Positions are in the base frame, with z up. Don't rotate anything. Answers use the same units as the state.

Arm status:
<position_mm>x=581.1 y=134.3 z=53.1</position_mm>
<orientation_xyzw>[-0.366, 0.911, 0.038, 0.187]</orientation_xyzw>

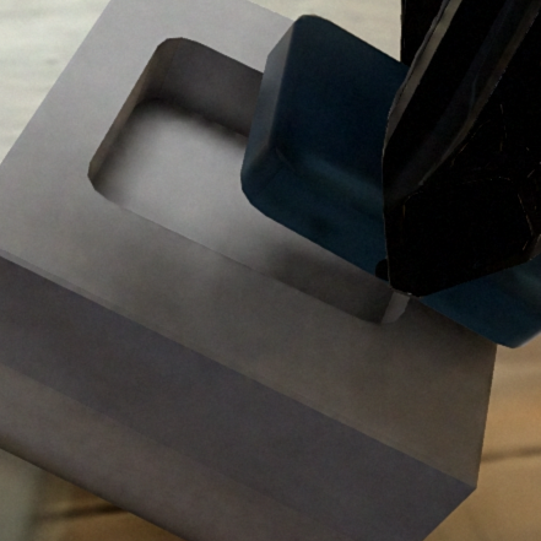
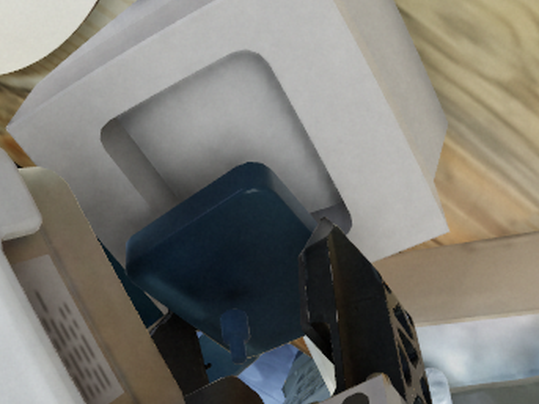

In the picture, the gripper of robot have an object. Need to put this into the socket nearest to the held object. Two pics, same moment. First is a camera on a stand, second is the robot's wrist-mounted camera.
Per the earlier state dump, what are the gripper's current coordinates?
x=581.1 y=134.3 z=53.1

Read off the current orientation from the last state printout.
[-0.366, 0.911, 0.038, 0.187]
